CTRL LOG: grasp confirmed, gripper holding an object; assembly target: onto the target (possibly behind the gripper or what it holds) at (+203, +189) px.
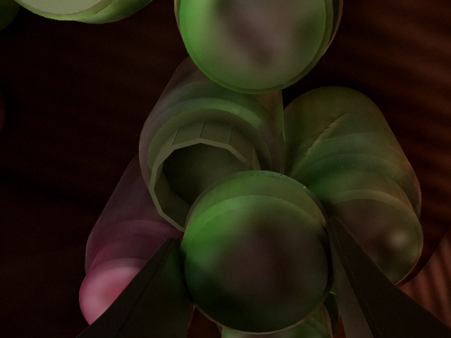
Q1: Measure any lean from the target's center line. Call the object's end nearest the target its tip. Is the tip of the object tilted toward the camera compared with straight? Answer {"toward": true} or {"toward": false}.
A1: {"toward": false}
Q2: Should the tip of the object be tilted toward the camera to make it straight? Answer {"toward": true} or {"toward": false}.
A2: {"toward": true}
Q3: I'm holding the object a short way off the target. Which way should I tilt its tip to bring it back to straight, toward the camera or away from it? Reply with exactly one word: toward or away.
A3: toward
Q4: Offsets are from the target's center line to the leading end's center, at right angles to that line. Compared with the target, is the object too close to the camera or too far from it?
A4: Too far
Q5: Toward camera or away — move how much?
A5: 4.9 mm toward the camera.
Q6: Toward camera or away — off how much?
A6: 4.9 mm away from the camera.
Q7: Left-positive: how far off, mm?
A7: -16.3 mm
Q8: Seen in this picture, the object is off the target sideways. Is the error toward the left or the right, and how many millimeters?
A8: Toward the right, 16.3 mm
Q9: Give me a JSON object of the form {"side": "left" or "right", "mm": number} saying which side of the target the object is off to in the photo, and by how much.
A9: {"side": "right", "mm": 16.3}
